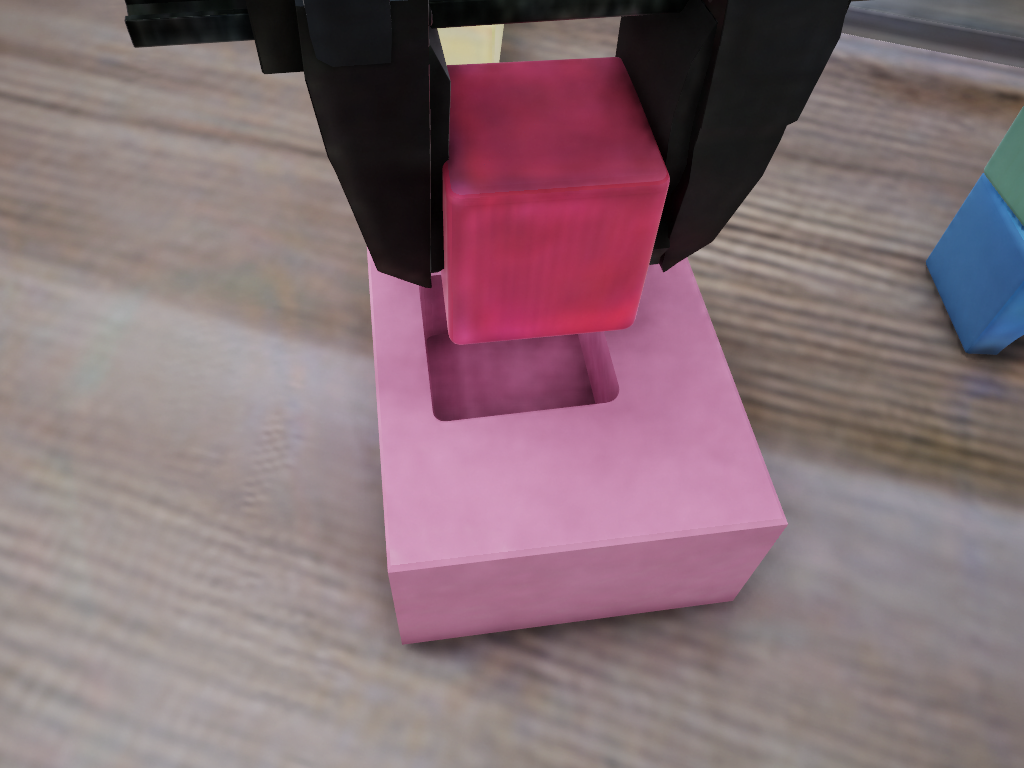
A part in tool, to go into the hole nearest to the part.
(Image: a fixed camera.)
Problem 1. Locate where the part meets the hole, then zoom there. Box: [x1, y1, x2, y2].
[290, 30, 750, 490]
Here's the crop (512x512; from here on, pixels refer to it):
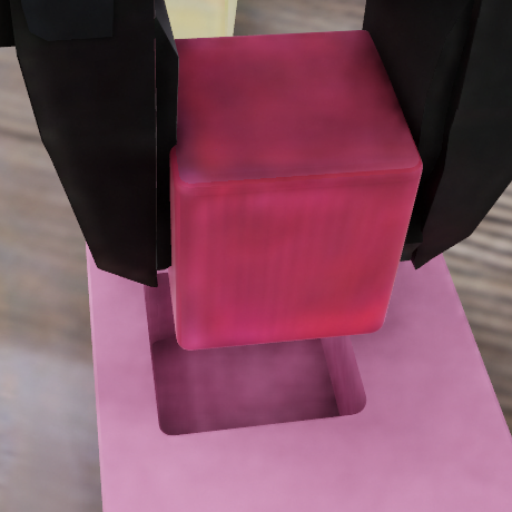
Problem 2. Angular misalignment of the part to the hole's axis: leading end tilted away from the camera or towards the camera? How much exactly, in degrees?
Towards, 1°
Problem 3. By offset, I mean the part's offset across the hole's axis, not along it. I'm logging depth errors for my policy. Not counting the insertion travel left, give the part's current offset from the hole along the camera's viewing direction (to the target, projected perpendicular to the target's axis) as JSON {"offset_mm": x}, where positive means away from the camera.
{"offset_mm": 3}
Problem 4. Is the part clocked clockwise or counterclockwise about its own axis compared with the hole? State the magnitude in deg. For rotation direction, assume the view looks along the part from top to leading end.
Clockwise, 1°
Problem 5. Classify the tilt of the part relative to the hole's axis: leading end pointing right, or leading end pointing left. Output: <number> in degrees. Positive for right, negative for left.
0
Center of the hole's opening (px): (250, 340)
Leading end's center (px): (267, 268)
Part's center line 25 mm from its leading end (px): (279, 128)
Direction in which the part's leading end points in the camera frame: [-0.04, 0.60, 0.80]
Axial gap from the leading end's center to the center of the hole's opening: 14 mm
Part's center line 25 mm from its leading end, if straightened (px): (279, 131)
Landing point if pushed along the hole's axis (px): (261, 327)
